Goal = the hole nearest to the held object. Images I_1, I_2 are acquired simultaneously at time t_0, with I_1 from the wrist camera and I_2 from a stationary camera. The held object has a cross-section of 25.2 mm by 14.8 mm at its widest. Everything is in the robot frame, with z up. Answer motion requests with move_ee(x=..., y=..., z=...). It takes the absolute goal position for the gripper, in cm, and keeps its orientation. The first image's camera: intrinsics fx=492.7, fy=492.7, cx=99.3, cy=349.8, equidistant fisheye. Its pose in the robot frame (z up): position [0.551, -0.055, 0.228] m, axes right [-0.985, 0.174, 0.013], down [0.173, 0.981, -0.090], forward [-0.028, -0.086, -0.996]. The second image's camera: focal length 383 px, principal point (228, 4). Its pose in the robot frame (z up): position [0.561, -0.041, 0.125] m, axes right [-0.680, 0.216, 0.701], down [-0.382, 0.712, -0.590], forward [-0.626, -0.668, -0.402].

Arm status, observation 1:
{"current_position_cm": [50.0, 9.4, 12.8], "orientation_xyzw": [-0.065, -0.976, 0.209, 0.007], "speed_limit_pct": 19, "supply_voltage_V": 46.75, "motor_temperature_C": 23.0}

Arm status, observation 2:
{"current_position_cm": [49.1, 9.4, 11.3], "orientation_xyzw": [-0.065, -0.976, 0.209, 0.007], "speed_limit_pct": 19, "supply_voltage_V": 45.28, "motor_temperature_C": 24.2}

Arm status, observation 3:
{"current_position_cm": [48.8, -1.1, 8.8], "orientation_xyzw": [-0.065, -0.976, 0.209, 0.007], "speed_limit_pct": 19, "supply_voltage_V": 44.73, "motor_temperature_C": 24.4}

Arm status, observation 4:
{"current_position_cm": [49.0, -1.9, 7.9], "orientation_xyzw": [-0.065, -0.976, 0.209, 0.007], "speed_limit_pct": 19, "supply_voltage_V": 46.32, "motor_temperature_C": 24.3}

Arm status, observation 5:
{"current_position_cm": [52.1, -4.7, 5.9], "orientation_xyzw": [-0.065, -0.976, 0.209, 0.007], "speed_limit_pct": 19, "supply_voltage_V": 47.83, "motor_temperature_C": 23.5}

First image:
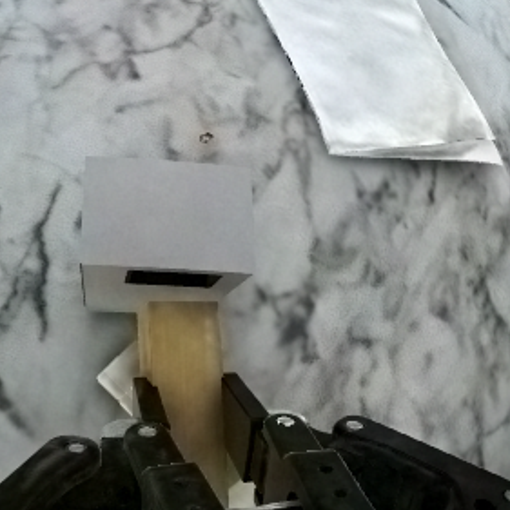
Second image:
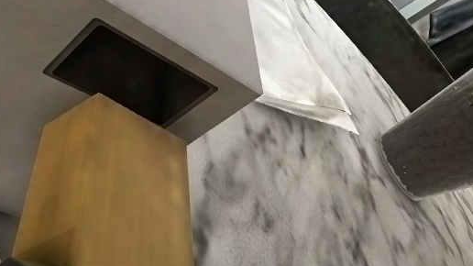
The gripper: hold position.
move_ee(x=52.1, y=-4.7, z=5.9)

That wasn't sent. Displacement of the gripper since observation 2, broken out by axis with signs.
[3.0, -14.1, -5.4]
